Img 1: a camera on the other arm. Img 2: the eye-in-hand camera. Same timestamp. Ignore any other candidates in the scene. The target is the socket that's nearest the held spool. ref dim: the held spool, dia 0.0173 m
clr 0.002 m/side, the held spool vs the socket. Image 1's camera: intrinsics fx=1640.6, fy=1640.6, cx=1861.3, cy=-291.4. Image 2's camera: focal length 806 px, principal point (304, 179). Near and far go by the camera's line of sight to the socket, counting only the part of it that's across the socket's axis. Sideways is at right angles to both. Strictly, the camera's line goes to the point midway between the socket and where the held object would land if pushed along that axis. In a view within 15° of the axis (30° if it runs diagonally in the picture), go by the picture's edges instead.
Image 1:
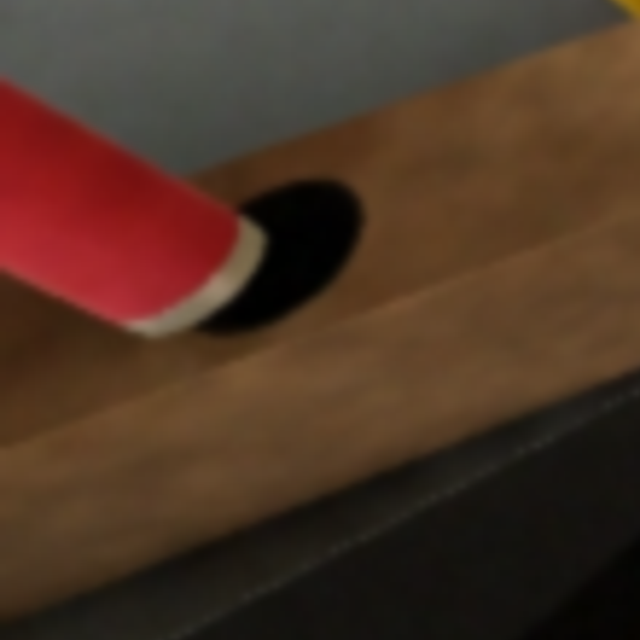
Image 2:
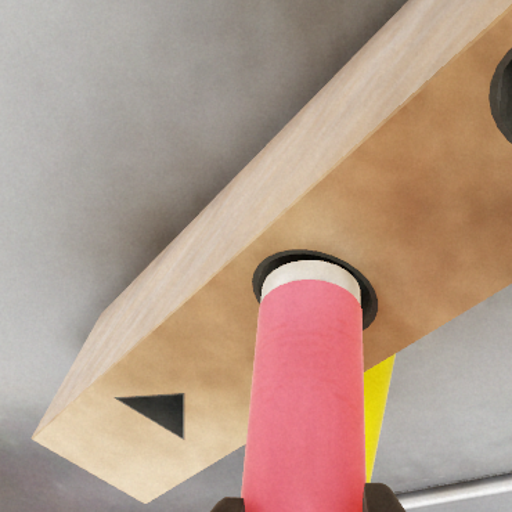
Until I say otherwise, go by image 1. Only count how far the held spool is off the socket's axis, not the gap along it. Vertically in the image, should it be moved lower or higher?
Higher

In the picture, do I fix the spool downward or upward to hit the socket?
Fix it upward in the picture.

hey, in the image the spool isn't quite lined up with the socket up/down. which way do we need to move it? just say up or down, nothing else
up

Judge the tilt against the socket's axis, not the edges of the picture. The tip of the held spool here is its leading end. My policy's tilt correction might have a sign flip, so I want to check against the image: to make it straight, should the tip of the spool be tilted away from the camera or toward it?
The tip should be tilted away from the camera.

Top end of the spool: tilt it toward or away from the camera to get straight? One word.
toward

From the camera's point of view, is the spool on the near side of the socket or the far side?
The far side.

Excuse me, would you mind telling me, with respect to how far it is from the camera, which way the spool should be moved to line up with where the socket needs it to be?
Nearer the camera

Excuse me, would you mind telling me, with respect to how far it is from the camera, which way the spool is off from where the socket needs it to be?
Too far from the camera

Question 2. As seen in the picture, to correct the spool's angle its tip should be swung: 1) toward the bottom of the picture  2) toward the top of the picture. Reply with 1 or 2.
2

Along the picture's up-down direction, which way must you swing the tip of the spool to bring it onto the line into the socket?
Upward

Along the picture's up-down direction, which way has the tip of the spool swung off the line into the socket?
Downward
